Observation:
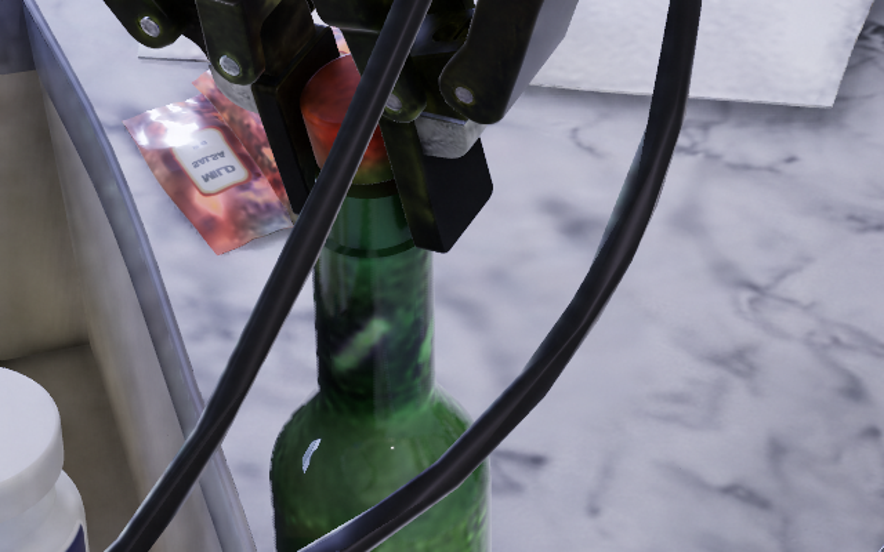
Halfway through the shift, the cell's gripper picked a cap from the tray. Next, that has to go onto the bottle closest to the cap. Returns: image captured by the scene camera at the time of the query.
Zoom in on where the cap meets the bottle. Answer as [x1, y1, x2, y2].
[280, 20, 520, 260]
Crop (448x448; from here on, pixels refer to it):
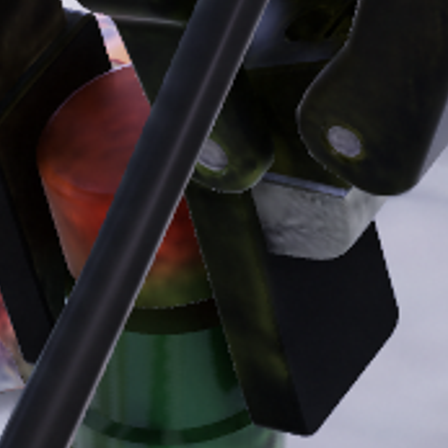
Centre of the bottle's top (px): [166, 274]
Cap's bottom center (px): [181, 232]
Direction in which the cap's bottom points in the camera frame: [0.21, 0.73, 0.65]
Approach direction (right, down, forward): [0.01, 0.80, 0.61]
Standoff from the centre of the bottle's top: 4.0 mm
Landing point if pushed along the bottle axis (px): [182, 263]
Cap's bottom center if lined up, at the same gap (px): [165, 243]

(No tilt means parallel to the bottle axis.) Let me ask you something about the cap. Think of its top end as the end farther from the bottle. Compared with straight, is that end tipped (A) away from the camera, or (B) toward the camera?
B

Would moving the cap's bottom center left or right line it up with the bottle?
Left

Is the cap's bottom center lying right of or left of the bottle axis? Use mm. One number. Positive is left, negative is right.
-1.7

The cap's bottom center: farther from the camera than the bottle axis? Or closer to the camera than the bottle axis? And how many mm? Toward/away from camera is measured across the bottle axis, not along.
Farther, 2.0 mm

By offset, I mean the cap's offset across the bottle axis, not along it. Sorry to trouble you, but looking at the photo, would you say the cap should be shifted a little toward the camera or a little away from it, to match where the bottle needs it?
toward

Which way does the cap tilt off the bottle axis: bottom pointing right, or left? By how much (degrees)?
Right, 11 degrees
